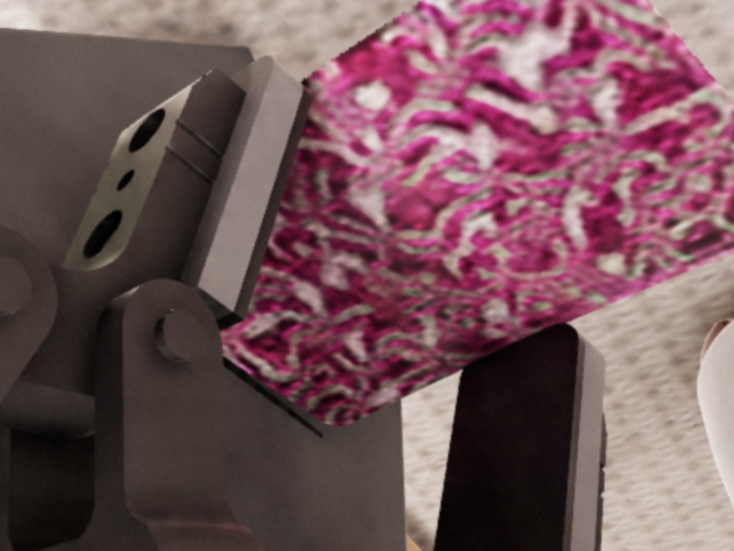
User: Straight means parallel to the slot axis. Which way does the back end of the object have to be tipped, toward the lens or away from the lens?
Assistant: Away from the lens
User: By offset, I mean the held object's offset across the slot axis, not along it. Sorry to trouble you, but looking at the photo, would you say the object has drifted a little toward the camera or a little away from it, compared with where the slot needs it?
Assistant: toward
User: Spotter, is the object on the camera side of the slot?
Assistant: Yes
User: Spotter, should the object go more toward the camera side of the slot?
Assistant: No
